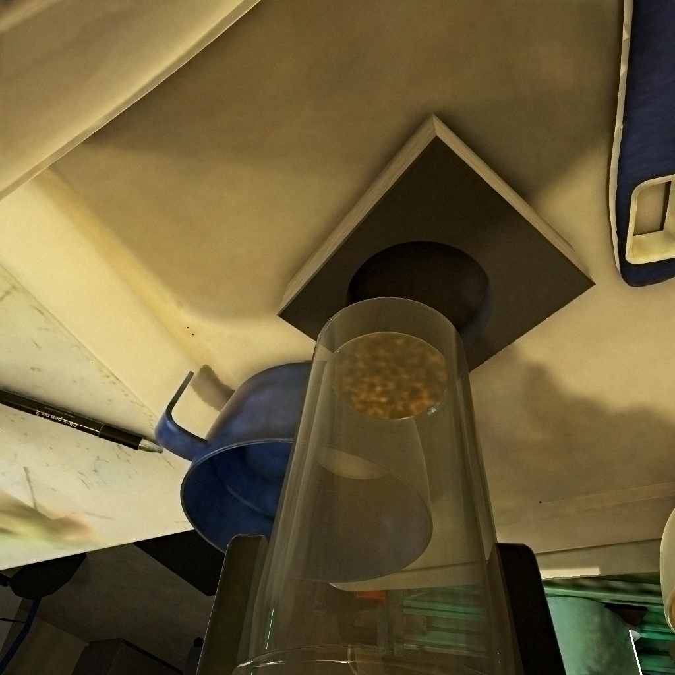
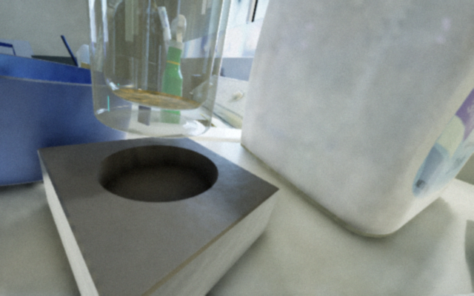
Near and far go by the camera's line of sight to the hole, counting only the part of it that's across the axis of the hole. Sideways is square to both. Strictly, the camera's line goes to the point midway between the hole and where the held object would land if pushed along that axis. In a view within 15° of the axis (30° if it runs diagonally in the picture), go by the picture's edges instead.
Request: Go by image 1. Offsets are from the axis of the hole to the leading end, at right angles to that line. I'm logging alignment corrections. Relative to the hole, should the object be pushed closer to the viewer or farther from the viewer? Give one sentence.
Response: It should be pushed closer to the viewer.
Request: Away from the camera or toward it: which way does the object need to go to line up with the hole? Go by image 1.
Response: toward
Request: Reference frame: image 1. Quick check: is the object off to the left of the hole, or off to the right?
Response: It's off to the left.
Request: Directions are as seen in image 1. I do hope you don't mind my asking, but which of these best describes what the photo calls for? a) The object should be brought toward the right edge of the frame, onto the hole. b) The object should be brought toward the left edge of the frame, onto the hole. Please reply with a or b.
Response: a
